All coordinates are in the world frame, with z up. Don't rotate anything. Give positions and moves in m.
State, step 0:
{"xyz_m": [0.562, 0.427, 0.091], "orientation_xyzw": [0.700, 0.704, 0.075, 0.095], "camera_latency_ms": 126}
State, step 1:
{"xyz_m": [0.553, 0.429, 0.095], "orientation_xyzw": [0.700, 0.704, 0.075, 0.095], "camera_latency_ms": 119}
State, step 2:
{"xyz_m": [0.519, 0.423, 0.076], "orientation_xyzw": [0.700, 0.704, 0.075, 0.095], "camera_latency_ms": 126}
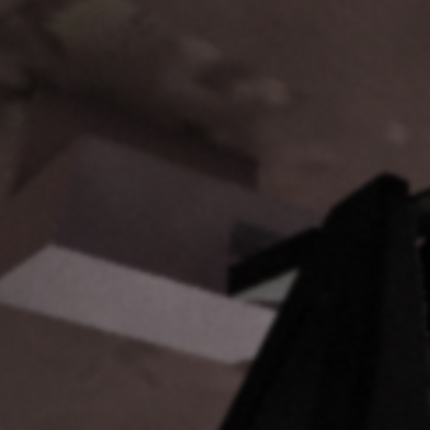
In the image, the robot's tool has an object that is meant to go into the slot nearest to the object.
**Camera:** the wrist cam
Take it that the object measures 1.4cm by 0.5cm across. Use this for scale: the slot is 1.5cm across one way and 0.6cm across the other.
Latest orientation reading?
[0.700, 0.704, 0.075, 0.095]
